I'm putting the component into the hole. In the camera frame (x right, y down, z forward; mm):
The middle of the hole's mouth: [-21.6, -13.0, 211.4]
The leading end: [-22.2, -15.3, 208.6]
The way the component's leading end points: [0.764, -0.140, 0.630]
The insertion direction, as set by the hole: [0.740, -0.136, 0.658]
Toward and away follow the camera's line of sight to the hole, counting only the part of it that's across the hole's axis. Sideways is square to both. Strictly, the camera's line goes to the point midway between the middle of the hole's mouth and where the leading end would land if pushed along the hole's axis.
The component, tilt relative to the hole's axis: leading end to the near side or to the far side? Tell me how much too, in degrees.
2° to the near side
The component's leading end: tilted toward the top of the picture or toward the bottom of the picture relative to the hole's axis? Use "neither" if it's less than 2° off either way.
neither
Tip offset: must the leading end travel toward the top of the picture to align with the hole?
No
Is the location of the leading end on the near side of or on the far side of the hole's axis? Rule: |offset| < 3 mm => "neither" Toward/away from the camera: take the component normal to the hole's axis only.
neither
